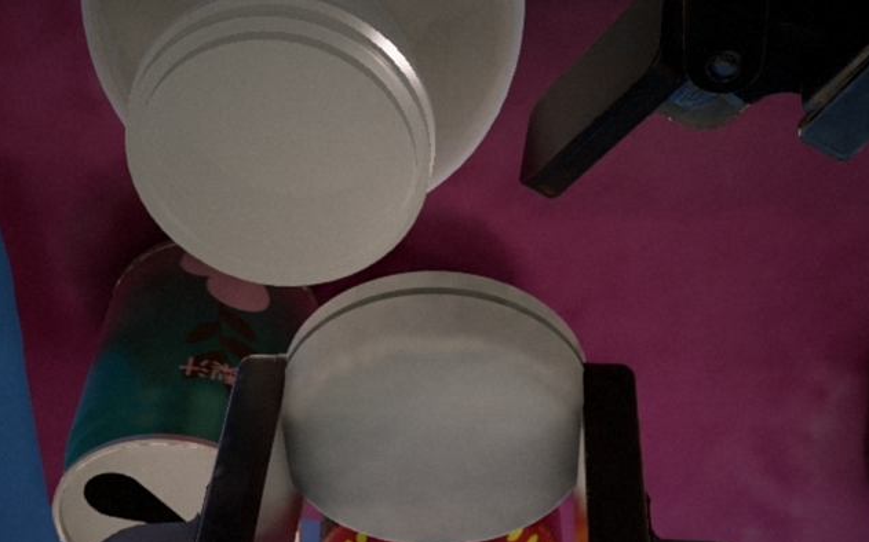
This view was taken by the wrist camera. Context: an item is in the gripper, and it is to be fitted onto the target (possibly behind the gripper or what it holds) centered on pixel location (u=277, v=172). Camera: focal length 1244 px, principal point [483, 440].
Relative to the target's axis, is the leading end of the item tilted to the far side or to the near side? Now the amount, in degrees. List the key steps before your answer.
Leading end at [436, 387]
10 mm back along its center line: [435, 445]
If it were straight, that would be at [436, 439]
The difference has a component of 6.1 px to the far side
At about 6.01 px/mm, that's 6.1 / 6.01 = 1.0 mm
Its rear end leans asin(1.0 / 10) = 6° that way, so its leading end points to the near side
=> near side, 6 degrees
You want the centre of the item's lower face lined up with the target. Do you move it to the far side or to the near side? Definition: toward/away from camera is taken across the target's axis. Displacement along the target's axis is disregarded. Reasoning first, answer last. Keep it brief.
Leading end at [436, 387], target at [277, 172]
Gap along the axis ≈ 16.2 mm
Pushed straight on, it lands at [435, 312]
Its miss has a component of 126.2 px to the far side
Scale that way ≈ 6.36 px/mm
Offset = 126.2 / 6.36 = 19.8 mm
=> near side
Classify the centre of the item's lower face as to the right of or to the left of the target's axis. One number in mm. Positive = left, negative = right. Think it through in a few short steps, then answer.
Leading end at [436, 387], target at [277, 172]
Gap along the axis ≈ 16.2 mm
Pushed straight on, it lands at [435, 312]
Its miss has a component of 167.0 px right
Scale that way ≈ 7.6 px/mm
Offset = 167.0 / 7.6 = 22.0 mm
=> -22.0
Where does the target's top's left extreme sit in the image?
[134, 158]
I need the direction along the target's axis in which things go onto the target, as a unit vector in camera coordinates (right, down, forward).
[-0.03, -0.67, 0.74]
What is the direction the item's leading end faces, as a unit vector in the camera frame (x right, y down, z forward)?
[-0.02, -0.74, 0.67]
